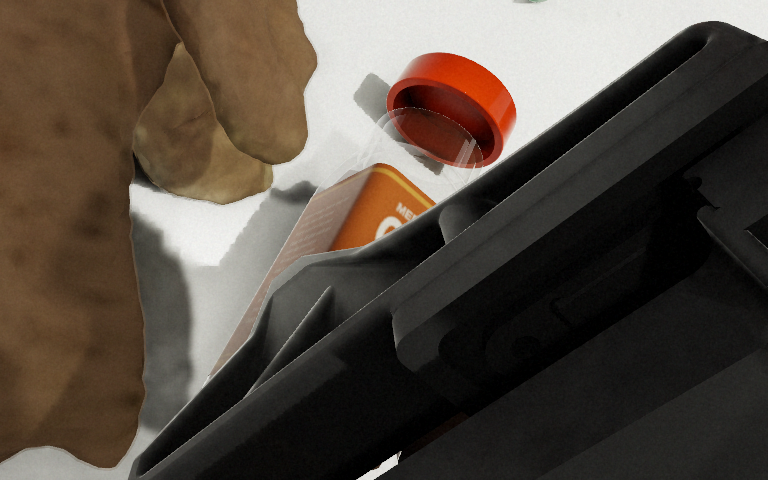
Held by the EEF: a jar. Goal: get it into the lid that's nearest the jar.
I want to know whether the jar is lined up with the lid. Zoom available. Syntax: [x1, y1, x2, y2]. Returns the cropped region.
[330, 20, 580, 270]
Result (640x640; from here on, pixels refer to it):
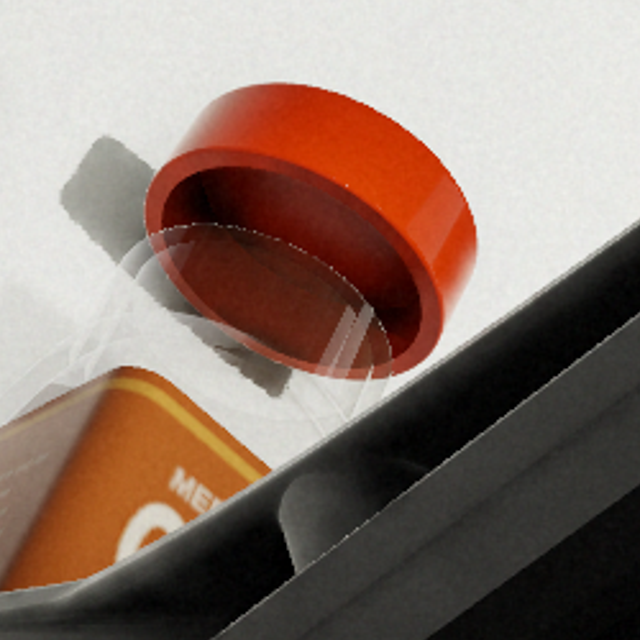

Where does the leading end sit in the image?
(250, 333)

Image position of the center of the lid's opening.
(289, 272)

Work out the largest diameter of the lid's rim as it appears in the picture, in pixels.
285

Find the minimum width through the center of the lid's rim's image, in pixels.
162

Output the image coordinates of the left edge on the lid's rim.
(166, 198)

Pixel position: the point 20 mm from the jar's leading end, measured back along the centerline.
(194, 449)

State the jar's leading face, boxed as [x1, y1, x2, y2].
[114, 223, 392, 430]

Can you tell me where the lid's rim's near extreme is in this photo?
(335, 195)

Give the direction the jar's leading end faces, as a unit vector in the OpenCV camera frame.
[0.38, -0.79, 0.49]

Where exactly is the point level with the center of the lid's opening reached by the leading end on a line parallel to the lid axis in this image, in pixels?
(296, 256)

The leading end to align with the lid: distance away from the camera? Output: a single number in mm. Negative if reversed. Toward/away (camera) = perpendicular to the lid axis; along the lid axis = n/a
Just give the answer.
4

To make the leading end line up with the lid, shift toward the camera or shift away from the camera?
away

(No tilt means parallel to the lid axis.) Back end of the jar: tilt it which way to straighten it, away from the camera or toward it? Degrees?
Away from the camera, 7°

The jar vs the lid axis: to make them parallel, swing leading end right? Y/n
yes

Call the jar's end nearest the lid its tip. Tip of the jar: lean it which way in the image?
Right

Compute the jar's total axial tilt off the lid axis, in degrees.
8
